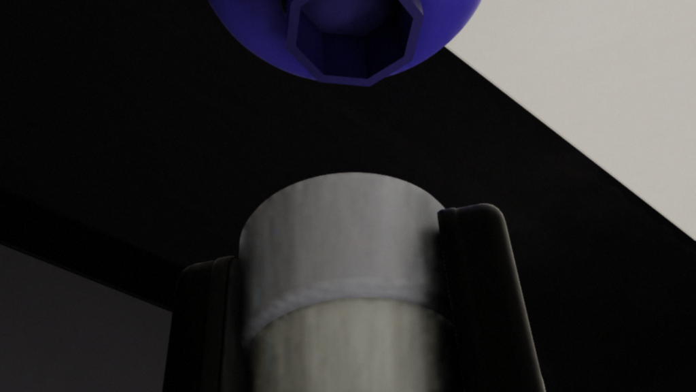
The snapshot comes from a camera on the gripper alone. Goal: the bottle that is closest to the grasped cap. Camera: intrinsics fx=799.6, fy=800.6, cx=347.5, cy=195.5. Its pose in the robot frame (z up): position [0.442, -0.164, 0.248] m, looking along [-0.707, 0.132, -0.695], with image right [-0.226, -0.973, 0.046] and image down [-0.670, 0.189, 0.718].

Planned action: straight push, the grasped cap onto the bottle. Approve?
Not yet. Swing the grasped cap's tail end 2.8 deg toward the camera, pivoting on its leading end. Move the grasped cap 2.7 mm right and 6.1 mm toward the camera. Then slide it straight on.
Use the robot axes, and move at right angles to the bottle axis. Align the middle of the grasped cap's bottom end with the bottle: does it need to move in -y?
yes
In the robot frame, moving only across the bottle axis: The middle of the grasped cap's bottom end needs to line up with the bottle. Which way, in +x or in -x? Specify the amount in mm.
+x, 5.6 mm
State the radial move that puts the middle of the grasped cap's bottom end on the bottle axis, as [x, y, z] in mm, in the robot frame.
[5.6, -3.7, 0.0]
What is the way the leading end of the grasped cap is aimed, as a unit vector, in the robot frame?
[0.05, -0.01, -1.00]
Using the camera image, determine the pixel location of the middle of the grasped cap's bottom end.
[347, 243]
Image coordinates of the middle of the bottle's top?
[353, 31]
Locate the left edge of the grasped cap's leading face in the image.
[240, 251]
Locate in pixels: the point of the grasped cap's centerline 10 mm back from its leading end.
[352, 316]
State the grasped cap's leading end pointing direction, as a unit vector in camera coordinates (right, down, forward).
[-0.05, -0.75, 0.66]
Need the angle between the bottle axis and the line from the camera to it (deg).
34.4 deg
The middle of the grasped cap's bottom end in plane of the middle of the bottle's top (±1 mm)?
no
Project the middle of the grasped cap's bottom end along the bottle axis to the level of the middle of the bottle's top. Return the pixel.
[337, 68]
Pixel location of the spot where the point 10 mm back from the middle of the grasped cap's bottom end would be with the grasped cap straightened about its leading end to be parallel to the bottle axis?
[352, 313]
